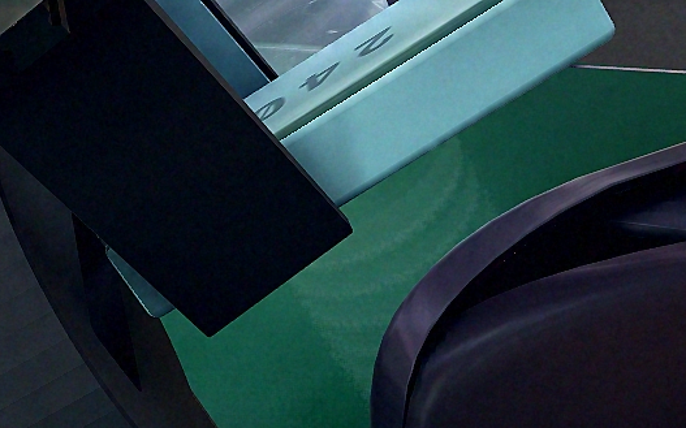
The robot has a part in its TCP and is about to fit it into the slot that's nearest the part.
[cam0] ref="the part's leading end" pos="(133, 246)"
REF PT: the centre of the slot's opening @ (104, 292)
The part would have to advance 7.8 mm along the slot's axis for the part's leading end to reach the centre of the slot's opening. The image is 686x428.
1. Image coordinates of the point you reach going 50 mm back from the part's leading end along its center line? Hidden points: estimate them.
(371, 98)
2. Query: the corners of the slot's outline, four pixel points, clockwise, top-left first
(68, 198), (114, 260), (143, 396), (91, 330)
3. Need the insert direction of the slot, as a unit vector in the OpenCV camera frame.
[-0.87, 0.49, 0.10]
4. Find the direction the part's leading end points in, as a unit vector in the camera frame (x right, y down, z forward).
[-0.84, 0.52, 0.15]
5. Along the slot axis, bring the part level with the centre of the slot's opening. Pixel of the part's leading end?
(96, 268)
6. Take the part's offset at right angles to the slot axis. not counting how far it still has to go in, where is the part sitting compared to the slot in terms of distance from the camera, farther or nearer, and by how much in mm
farther, 5 mm
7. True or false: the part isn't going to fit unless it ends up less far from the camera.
True
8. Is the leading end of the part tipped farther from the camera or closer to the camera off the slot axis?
Farther
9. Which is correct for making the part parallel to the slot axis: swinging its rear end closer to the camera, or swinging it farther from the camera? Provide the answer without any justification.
Farther
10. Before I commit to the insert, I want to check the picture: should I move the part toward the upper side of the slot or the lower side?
Move it toward the lower side in the picture.
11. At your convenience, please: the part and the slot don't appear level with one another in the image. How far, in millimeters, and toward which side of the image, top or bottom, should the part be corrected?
Toward the bottom, 4 mm
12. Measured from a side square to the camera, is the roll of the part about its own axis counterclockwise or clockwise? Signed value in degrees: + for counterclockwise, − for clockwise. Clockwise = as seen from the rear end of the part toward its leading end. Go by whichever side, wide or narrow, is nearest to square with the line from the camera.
+14
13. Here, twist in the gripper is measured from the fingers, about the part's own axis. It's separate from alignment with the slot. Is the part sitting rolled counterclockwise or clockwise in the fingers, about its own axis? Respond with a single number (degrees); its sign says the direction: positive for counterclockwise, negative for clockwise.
-15
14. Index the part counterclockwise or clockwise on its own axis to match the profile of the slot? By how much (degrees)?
Counterclockwise, 16 deg
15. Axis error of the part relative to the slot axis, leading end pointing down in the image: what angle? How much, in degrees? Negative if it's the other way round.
+2
